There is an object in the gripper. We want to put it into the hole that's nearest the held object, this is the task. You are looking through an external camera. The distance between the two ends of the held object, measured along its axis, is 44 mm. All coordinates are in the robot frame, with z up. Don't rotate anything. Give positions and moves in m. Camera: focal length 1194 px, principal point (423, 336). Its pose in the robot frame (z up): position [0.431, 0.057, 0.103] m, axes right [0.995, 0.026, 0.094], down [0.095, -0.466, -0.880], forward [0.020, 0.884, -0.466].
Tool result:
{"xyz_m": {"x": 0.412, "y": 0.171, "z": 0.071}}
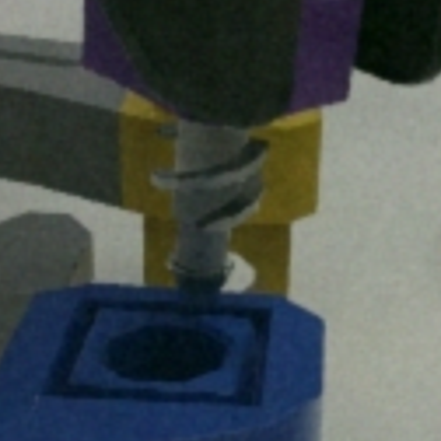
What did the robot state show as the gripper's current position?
{"x": 0.412, "y": 0.171, "z": 0.071}
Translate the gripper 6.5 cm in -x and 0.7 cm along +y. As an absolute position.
{"x": 0.347, "y": 0.178, "z": 0.071}
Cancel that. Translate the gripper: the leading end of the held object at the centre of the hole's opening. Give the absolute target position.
{"x": 0.411, "y": 0.160, "z": 0.069}
